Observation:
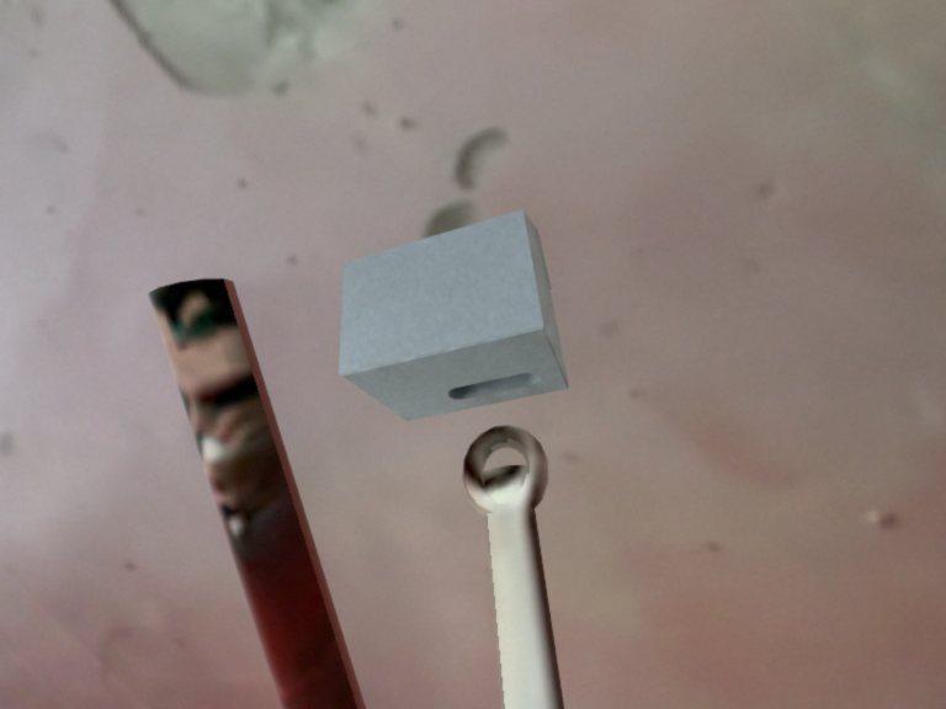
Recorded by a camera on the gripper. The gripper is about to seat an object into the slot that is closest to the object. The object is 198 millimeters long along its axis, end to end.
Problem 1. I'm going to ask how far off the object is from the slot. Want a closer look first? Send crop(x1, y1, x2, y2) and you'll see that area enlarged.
crop(230, 269, 670, 709)
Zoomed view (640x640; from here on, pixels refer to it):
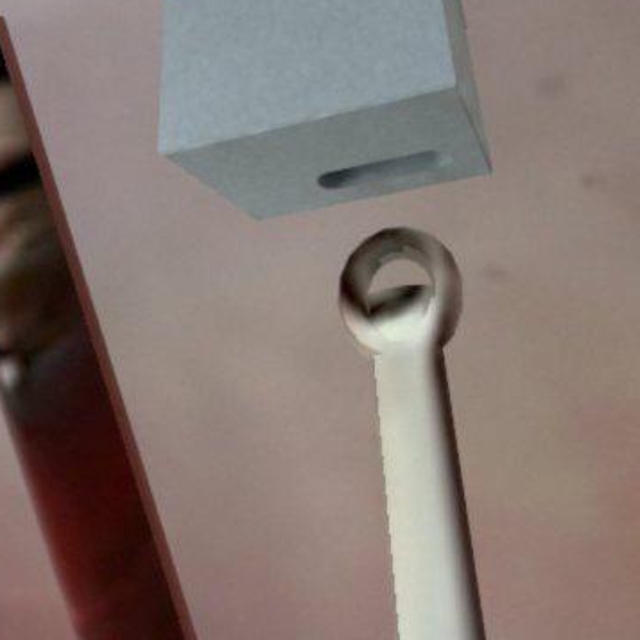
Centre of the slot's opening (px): x=383, y=170
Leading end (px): x=389, y=226
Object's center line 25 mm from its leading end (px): x=402, y=342
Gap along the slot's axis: 10.0 mm
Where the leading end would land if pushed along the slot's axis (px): x=384, y=183
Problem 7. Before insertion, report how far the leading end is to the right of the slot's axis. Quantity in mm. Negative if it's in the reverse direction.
0.0
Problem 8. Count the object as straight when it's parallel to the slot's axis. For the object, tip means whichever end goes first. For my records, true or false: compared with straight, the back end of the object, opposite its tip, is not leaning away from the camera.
True
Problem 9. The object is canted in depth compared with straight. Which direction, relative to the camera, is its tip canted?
Away from the camera
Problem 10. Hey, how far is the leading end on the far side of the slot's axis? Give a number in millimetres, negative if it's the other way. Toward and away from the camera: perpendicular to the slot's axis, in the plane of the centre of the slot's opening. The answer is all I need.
7.3
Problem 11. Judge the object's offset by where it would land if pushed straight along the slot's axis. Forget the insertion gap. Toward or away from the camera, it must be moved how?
Toward the camera
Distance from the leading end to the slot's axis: 7.3 mm
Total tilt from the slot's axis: 7 deg
